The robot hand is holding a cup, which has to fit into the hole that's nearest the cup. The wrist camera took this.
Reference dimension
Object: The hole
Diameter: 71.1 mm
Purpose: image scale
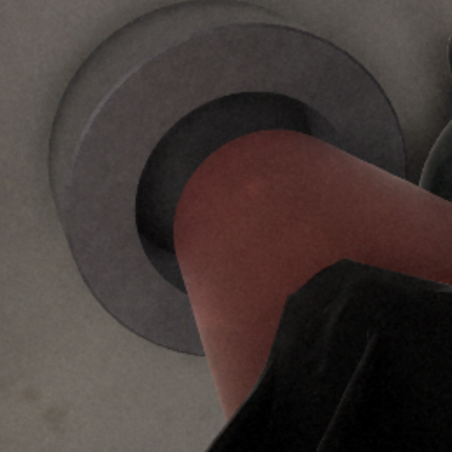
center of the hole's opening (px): (250, 203)
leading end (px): (267, 221)
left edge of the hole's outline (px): (135, 223)
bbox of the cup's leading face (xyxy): [172, 128, 355, 306]
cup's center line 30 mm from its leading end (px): (300, 259)
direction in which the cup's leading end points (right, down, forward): [-0.41, -0.41, 0.81]
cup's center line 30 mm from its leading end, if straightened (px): (300, 259)
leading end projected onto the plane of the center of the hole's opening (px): (265, 218)
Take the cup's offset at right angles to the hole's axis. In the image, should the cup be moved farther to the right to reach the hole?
No
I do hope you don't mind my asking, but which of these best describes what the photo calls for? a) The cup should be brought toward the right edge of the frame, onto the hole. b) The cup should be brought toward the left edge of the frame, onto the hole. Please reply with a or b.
b
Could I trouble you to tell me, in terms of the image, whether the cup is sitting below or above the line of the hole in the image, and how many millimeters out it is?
Below, 6 mm
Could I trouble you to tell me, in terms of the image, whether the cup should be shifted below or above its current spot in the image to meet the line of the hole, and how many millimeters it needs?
Above, 6 mm
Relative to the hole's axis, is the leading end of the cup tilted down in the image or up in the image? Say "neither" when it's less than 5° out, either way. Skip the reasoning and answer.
neither
